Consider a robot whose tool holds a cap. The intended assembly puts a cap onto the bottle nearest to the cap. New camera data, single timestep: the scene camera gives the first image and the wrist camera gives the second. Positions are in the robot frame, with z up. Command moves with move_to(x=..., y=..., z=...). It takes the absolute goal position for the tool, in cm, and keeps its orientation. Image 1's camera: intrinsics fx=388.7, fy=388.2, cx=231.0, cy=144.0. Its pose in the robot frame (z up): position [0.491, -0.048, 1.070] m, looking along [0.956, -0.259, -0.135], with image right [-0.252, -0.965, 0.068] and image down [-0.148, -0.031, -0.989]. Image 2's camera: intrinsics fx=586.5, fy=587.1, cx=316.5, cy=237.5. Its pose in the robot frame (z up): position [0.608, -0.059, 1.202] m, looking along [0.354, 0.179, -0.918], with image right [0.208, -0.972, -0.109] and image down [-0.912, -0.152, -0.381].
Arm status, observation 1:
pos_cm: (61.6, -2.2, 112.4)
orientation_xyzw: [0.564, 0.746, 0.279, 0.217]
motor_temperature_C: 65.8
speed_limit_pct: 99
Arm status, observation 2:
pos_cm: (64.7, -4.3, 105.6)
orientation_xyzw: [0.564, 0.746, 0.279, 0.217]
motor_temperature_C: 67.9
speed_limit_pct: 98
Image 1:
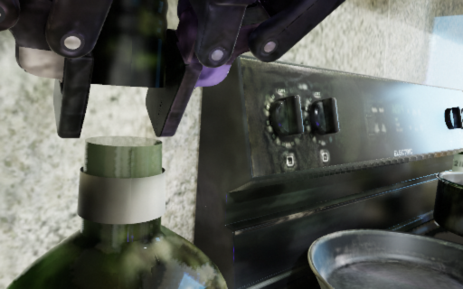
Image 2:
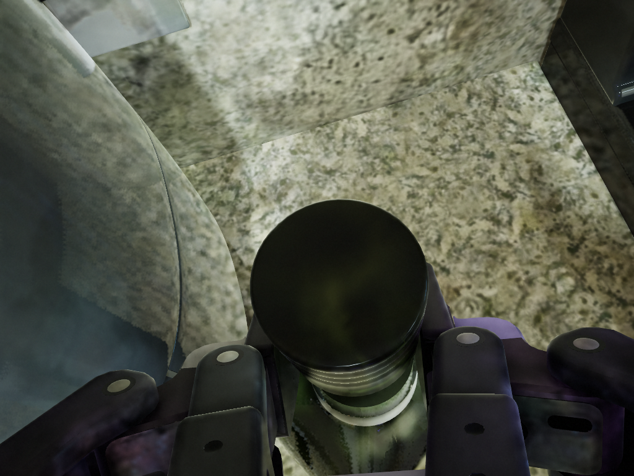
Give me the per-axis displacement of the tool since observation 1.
(3.1, -2.1, -6.8)

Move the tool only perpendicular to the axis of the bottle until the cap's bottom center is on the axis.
move_to(x=64.6, y=-4.4, z=105.6)
